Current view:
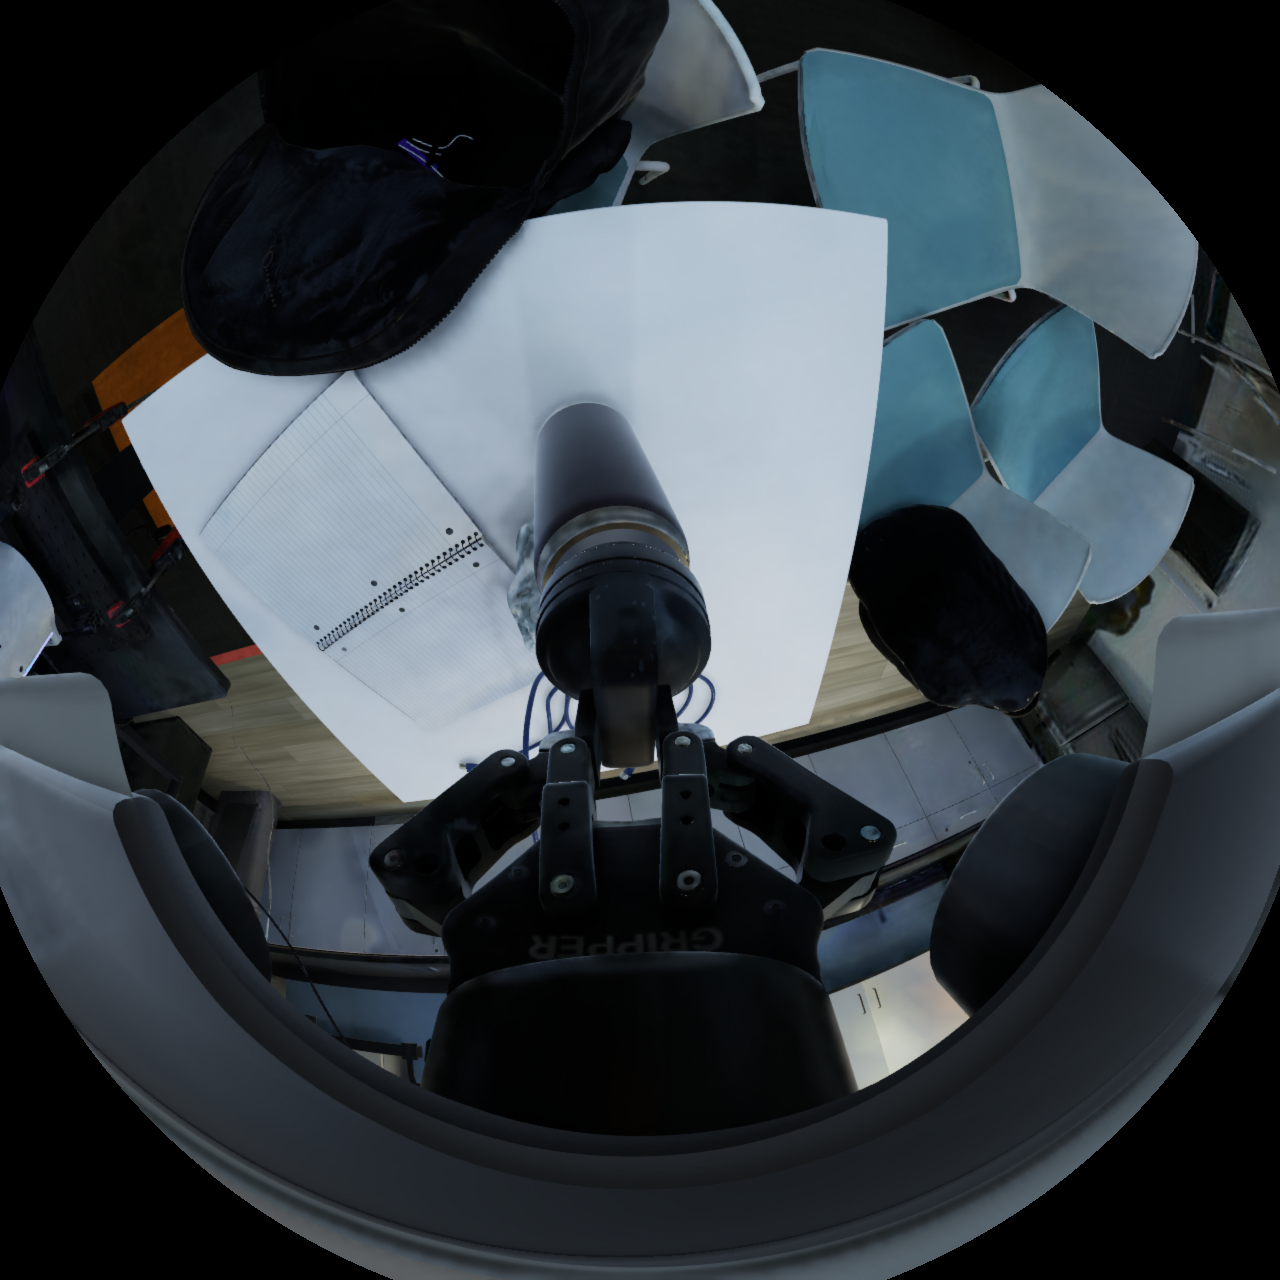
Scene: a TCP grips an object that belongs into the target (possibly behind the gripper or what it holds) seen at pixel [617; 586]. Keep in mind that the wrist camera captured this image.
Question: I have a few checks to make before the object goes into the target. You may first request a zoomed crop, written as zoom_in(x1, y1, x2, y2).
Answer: zoom_in(440, 410, 830, 800)
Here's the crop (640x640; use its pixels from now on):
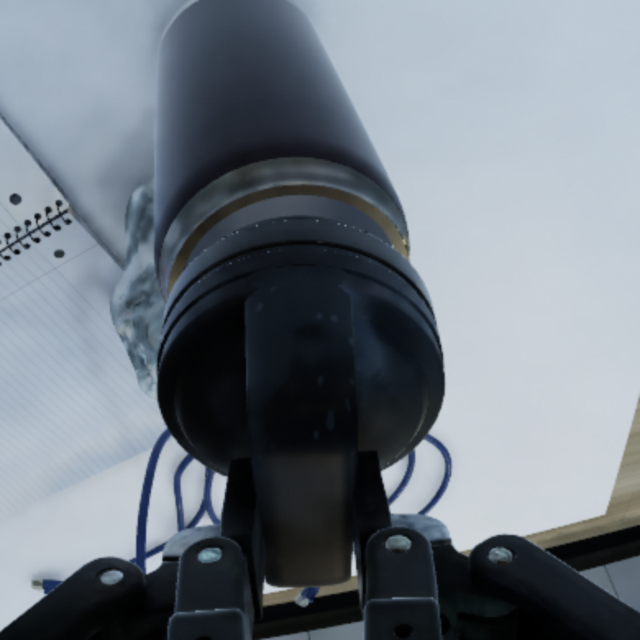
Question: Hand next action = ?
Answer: Swing the object's back end 7 degrees right, pivoting on its leading end. Move the object 5 mm away from the camera. Then guide it straight in.
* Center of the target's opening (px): (290, 290)
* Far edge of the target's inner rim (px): (308, 367)
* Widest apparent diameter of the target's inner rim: 222 px
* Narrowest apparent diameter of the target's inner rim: 173 px
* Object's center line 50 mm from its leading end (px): (303, 445)
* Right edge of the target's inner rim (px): (399, 265)
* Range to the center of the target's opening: 24.6 cm
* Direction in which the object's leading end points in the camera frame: [-0.05, -0.70, 0.72]
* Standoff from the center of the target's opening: 19 mm
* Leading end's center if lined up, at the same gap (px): (299, 328)
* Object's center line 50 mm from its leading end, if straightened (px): (328, 444)
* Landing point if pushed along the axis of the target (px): (289, 277)
